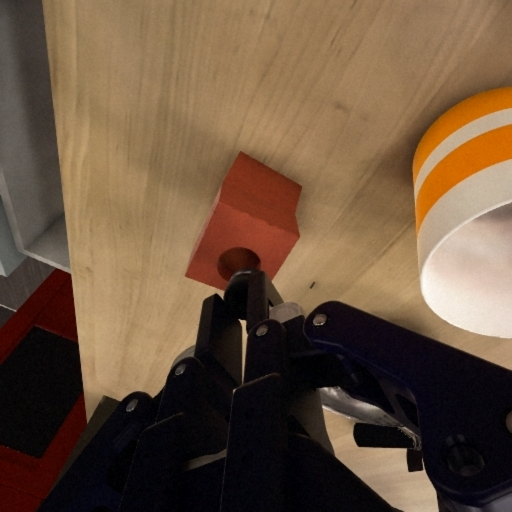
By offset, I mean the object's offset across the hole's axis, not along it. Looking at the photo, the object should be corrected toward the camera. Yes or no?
Yes
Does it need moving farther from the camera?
No.
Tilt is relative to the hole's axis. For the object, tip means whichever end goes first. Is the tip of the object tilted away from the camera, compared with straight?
Yes
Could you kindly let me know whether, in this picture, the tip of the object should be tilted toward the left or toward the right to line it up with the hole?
The tip should be tilted toward the left.
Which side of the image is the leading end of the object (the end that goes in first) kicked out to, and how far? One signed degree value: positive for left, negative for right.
-6°
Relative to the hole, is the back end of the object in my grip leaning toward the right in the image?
No
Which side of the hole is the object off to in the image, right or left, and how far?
Right, 5.6 mm
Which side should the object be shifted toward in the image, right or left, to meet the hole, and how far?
Left, 5.6 mm
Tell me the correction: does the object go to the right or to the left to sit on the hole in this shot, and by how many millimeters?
To the left, 5.6 millimeters
